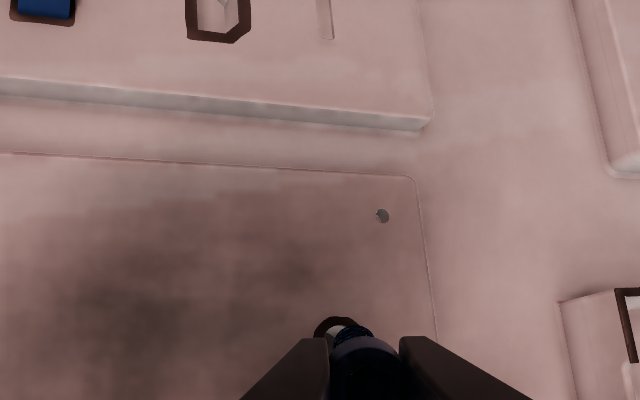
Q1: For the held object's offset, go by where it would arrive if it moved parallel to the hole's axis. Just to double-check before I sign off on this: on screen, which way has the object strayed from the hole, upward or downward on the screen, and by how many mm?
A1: Downward, 1 mm

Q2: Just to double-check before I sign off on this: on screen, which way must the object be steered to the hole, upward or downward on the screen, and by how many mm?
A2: Upward, 1 mm

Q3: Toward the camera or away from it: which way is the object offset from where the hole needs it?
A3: Toward

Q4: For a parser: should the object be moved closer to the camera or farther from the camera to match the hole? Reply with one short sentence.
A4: It should be moved farther from the camera.

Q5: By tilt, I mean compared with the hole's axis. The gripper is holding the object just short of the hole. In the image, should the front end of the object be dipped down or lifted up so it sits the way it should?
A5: down

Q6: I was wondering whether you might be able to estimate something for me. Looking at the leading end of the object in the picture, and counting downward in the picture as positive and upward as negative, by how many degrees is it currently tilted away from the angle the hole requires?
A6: -13°

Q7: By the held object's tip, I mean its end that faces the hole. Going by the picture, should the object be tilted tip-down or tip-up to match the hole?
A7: tip-down

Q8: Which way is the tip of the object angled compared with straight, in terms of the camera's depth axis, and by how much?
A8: Away from the camera, 27°

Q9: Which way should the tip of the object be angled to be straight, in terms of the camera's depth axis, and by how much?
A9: Toward the camera, 27°
